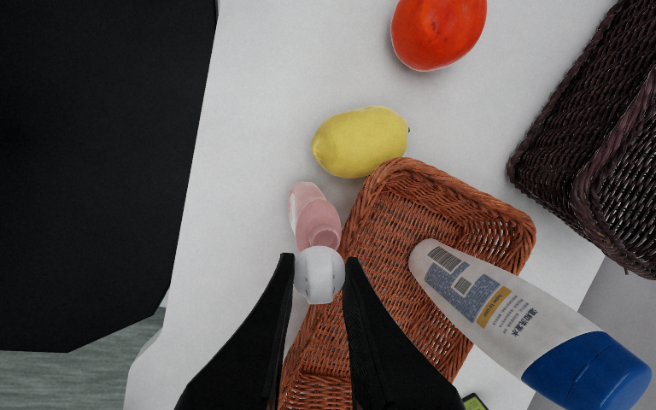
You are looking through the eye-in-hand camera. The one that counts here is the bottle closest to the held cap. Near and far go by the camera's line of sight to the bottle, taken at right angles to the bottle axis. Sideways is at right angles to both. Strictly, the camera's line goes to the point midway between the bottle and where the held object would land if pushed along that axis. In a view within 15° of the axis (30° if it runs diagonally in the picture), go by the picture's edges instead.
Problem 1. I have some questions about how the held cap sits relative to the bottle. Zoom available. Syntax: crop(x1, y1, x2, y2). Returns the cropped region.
crop(250, 200, 370, 320)
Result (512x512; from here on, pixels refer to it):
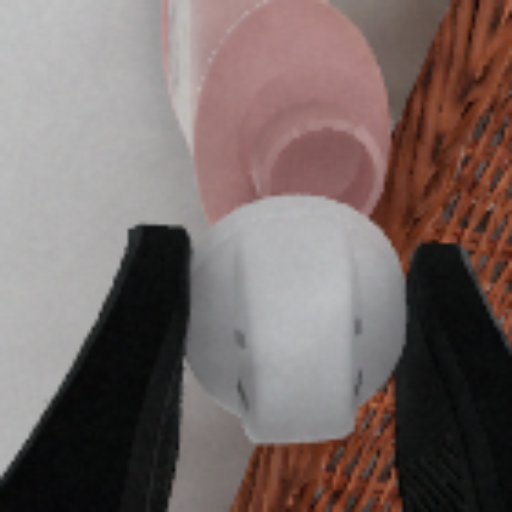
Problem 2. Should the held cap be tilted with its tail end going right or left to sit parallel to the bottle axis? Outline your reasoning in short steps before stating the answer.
Leading end at (291, 295)
10 mm back along its center line: (297, 339)
If it were straight, that would be at (307, 336)
The difference has a component of 10.0 px left
At about 8.7 px/mm, that's 10.0 / 8.7 = 1.1 mm
Its tail end leans asin(1.1 / 10) = 6° that way, so its leading end points right
Answer: Right
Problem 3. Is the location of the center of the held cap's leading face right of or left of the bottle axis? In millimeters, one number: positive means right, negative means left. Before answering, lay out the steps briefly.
Leading end at (291, 295), bottle at (322, 179)
Gap along the axis ≈ 25.3 mm
Pushed straight on, it lands at (260, 213)
Its miss has a component of 70.8 px left
Scale that way ≈ 6.83 px/mm
Offset = 70.8 / 6.83 = 10.4 mm
Answer: -10.4
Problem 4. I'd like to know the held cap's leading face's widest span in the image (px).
227 px
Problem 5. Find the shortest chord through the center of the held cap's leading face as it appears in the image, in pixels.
199 px
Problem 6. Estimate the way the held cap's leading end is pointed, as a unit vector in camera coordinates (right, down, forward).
[-0.10, -0.27, 0.96]
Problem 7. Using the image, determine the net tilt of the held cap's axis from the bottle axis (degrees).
7 degrees
